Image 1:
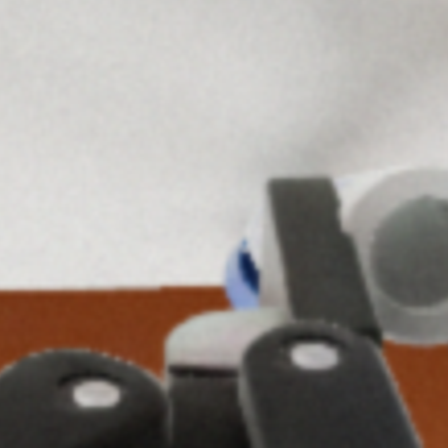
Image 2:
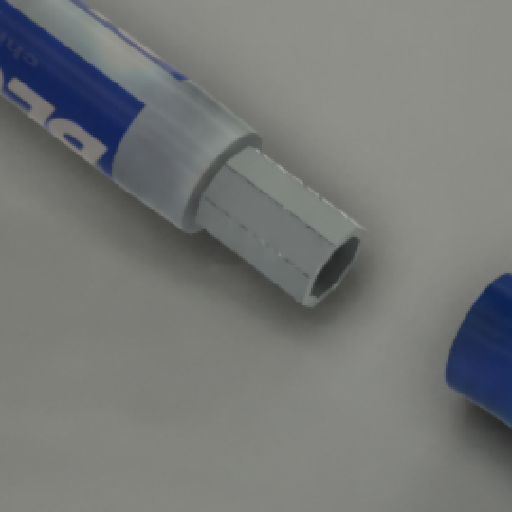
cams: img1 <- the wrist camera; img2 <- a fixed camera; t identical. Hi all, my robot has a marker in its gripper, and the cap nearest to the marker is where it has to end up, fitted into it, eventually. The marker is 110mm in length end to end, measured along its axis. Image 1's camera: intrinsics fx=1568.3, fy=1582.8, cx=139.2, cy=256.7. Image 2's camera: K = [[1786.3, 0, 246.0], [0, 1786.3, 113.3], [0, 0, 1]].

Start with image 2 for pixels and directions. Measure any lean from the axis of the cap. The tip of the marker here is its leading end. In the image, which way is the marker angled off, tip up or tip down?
Tip down
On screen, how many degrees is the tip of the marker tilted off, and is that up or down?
7.3°, down
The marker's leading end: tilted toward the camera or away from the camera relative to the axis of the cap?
Away
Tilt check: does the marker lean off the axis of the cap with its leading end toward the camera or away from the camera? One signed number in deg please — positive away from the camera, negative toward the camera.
7.6
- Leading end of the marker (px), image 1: (282, 235)
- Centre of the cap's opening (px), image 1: (281, 261)
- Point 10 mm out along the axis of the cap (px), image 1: (286, 252)
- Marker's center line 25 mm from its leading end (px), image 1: (304, 238)
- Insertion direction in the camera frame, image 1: [0.01, 0.14, 0.99]
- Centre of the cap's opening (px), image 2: (481, 331)
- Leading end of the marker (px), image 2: (335, 267)
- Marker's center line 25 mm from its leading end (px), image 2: (188, 156)
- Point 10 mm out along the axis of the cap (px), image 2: (413, 293)
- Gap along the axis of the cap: 21.0 mm
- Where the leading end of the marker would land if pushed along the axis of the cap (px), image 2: (474, 346)
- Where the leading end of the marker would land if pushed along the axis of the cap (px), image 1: (273, 253)
